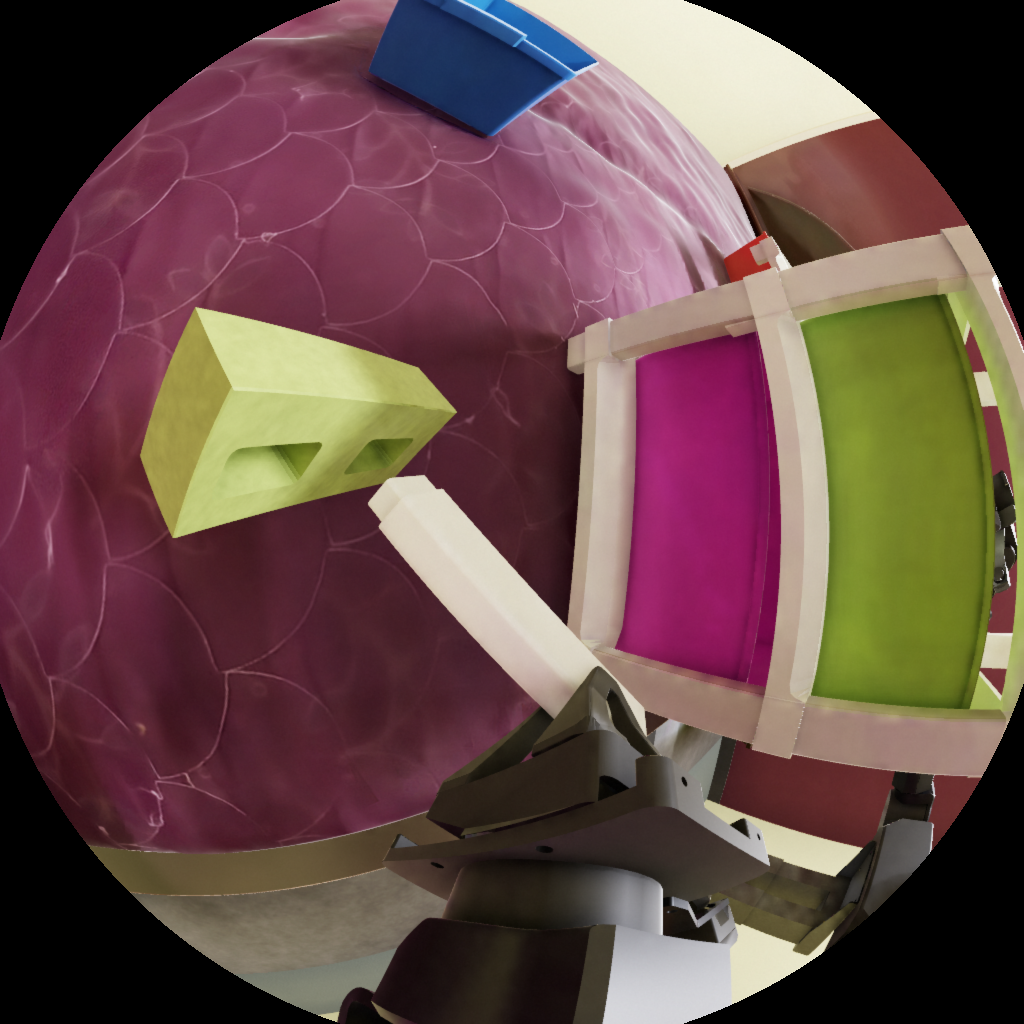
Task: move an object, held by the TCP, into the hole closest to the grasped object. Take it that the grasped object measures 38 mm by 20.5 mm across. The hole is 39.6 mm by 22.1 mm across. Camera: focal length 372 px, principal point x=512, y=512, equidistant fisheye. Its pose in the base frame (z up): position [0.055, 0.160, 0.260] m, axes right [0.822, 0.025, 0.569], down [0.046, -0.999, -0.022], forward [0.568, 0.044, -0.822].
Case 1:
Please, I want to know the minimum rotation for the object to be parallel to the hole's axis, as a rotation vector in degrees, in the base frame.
[3, 3, 0]
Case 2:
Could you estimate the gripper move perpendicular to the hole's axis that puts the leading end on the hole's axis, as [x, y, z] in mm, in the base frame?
[2.6, 2.2, 0.6]
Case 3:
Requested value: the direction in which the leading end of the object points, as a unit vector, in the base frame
[-0.54, 0.73, -0.42]
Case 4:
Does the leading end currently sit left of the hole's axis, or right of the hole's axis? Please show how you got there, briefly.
Leading end at x=397, y=488, hole at x=380, y=455
Gap along the axis ≈ 18.0 mm
Pushed straight in, it lands at x=374, y=459
Its miss has a component of 7.4 px left
Scale that way ≈ 2.15 px/mm
Offset = 7.4 / 2.15 = 3.4 mm
=> left
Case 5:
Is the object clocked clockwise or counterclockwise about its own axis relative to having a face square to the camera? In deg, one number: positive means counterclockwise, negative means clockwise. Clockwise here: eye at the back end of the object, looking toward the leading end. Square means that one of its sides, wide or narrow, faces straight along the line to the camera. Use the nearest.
27
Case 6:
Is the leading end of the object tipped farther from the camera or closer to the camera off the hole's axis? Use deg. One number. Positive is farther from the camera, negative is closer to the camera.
4
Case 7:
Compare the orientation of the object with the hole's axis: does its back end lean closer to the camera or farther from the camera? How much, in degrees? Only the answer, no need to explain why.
4° closer
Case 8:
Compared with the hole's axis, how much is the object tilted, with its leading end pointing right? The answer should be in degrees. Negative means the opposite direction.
-1
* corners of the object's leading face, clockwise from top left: x=388, y=478, x=426, y=475, x=405, y=497, x=366, y=505
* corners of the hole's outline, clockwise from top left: x=370, y=439, x=415, y=438, x=389, y=467, x=341, y=475
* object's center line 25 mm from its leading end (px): x=432, y=530
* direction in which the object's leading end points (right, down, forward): [-0.67, -0.74, 0.07]
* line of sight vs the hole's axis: 70°
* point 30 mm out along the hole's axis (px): x=419, y=504
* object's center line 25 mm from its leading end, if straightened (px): x=432, y=531
